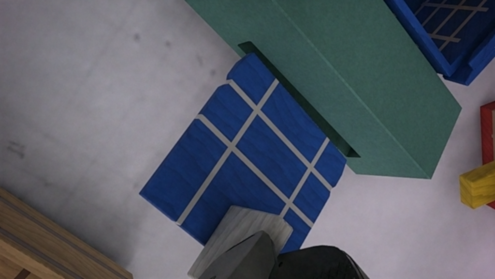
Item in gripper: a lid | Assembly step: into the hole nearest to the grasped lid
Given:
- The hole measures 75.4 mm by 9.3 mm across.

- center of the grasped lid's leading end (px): [301, 110]
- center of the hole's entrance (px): [303, 104]
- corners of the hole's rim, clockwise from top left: [236, 44], [250, 40], [361, 157], [346, 157]
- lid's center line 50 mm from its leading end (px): [236, 210]
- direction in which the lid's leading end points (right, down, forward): [0.53, -0.77, 0.36]
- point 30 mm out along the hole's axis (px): [269, 163]
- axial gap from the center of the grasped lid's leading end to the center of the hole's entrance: 3.5 mm
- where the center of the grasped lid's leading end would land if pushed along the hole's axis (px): [304, 103]
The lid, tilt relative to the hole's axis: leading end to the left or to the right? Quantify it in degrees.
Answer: right, 2 degrees
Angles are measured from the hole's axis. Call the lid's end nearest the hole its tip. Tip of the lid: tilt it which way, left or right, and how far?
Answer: 2° to the left
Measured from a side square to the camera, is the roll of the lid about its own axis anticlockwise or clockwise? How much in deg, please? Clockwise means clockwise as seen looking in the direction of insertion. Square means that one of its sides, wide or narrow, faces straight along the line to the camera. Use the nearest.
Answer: clockwise, 32 degrees
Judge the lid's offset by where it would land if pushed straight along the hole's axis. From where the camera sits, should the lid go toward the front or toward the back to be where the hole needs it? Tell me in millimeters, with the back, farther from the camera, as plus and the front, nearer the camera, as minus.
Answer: +1.7 mm
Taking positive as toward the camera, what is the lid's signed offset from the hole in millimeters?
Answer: +1.7 mm
